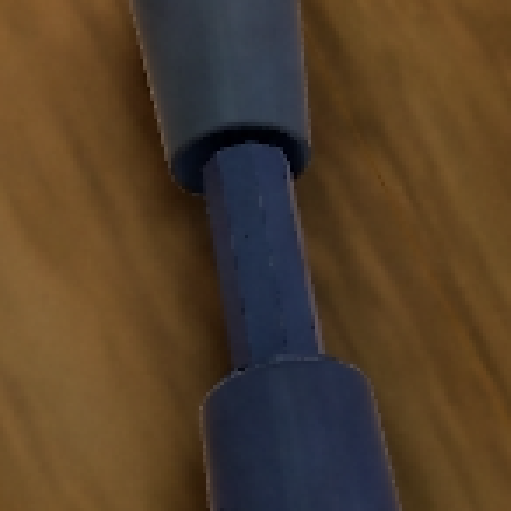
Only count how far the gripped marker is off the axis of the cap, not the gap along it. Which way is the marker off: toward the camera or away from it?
Toward the camera, 2 mm.
